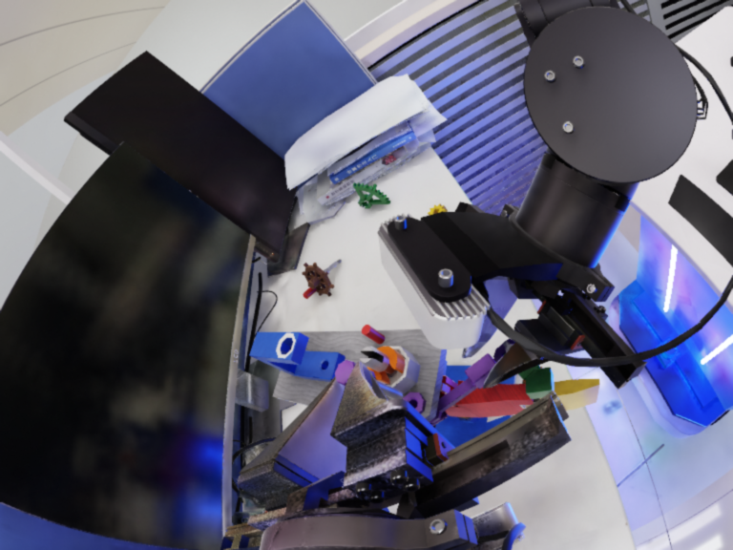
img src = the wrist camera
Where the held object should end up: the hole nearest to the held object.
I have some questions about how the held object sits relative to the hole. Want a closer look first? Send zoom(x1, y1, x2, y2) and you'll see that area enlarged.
zoom(360, 340, 460, 440)
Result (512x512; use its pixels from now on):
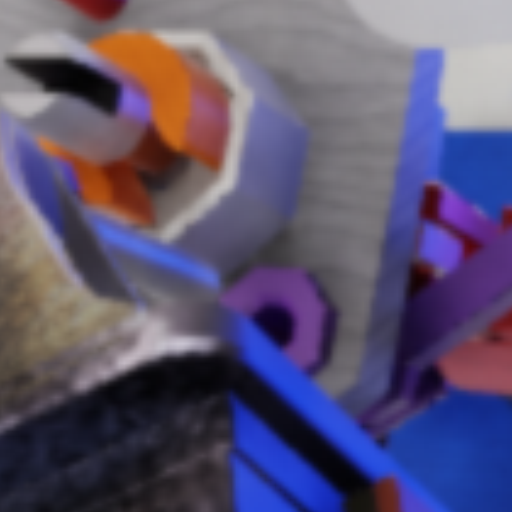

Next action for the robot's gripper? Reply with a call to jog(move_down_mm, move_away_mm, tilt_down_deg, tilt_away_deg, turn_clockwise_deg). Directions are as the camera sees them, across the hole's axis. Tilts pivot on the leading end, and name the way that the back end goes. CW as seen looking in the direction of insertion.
jog(1.6, -1.3, -1, 1, 0)

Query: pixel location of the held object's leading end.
(208, 289)

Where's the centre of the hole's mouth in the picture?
(267, 327)

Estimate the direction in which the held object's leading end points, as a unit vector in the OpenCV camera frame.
[0.57, 0.49, 0.66]

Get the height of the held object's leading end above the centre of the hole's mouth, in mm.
15.9 mm

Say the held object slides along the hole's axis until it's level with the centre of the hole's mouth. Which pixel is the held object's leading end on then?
(264, 314)

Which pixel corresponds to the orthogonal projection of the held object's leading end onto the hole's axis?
(211, 303)

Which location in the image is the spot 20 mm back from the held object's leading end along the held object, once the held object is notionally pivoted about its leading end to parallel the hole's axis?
(128, 253)
